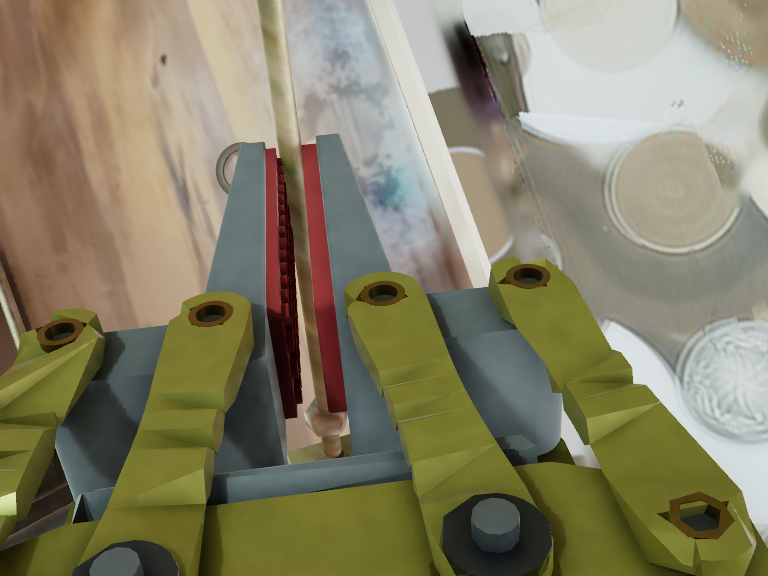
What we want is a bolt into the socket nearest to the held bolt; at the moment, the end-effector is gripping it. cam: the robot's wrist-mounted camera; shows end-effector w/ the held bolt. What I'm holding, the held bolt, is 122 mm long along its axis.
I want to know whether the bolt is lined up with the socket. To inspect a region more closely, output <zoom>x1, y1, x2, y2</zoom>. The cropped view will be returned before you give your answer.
<zoom>220, 310, 430, 520</zoom>
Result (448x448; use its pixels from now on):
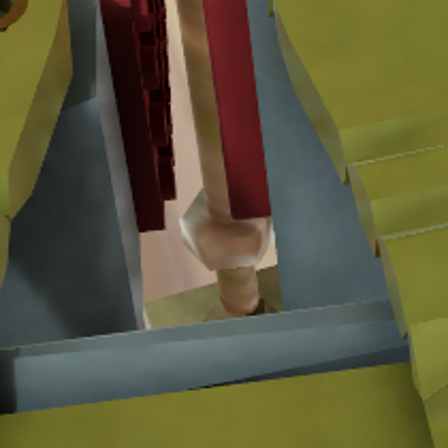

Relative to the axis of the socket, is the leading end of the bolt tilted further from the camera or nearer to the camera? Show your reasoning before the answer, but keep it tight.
If it were straight, the bolt would be seen about 49° from end-on
It's seen about 44° from end-on
Its rear end leans 49 - 44 = 5° nearer to the camera, so its leading end points further from the camera
Answer: further

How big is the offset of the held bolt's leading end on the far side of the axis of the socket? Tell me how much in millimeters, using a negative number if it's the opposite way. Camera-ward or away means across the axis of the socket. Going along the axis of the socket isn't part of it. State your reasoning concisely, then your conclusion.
Leading end at (240, 301), socket at (241, 331)
Gap along the axis ≈ 1.4 mm
Pushed straight in, it lands at (241, 311)
Its miss has a component of 19.7 px further from the camera
Scale that way ≈ 5.78 px/mm
Offset = 19.7 / 5.78 = 3.4 mm
Answer: 3.4

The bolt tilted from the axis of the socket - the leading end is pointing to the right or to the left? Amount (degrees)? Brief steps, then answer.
Leading end at (240, 301)
30 mm back along its center line: (212, 107)
If it were straight, that would be at (206, 90)
The difference has a component of 4.0 px to the right
At about 9.34 px/mm, that's 4.0 / 9.34 = 0.4 mm
Its rear end leans asin(0.4 / 30) = 1° that way, so its leading end points to the left
Answer: 1 deg left
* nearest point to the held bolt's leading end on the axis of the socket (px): (239, 321)
